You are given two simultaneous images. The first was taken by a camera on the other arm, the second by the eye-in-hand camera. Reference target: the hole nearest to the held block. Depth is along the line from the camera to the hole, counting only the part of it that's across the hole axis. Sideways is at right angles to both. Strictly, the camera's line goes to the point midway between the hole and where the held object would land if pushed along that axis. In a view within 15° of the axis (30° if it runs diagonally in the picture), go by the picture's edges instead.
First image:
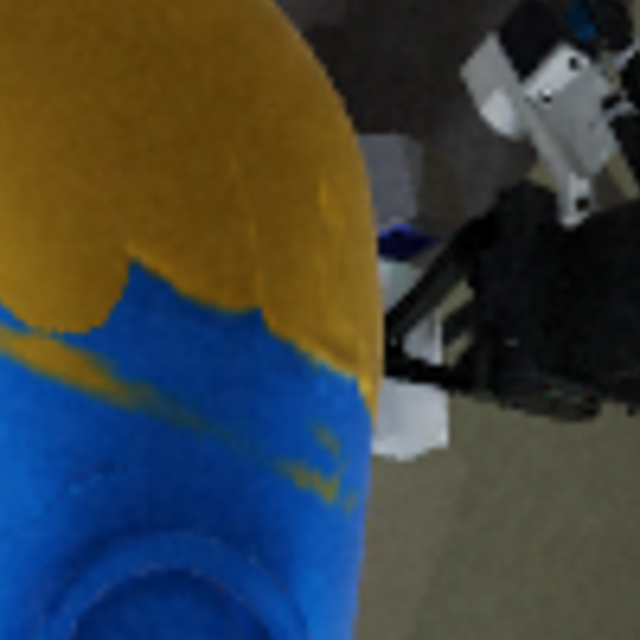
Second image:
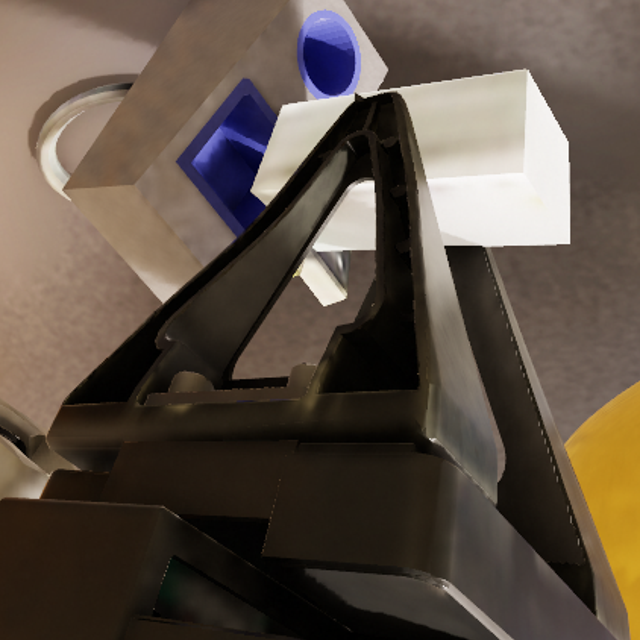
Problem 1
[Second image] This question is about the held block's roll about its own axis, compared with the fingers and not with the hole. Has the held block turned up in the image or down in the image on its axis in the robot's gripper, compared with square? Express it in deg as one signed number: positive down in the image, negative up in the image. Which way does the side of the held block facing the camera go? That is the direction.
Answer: +6

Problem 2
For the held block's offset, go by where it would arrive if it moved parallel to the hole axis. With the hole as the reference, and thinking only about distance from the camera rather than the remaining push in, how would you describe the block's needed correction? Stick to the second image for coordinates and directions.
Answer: Closer to the camera

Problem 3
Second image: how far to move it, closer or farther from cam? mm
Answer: closer, 4.7 mm

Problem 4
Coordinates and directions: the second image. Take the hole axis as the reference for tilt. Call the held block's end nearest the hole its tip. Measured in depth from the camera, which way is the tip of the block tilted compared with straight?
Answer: Toward the camera

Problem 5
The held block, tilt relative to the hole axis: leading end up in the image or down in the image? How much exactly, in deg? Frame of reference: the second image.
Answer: 0°

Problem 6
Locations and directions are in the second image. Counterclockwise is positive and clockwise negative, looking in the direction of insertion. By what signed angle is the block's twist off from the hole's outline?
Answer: +13°

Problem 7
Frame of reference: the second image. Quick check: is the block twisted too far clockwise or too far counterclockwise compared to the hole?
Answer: counterclockwise
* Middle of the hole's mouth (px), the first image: (390, 248)
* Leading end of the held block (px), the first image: (388, 277)
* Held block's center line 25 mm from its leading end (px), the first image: (392, 339)
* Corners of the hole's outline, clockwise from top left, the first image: (347, 254), (397, 228), (432, 241), (383, 266)
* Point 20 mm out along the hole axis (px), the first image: (400, 296)
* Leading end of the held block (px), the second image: (300, 175)
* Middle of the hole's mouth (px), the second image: (254, 168)
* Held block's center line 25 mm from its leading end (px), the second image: (384, 171)
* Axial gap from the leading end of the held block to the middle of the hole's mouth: 12.3 mm
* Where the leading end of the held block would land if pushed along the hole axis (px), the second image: (268, 178)
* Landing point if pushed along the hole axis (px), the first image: (382, 247)

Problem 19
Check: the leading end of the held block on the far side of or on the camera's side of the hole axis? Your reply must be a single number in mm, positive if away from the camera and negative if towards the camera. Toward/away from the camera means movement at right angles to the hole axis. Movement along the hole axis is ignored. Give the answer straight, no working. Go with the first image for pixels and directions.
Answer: -4.1
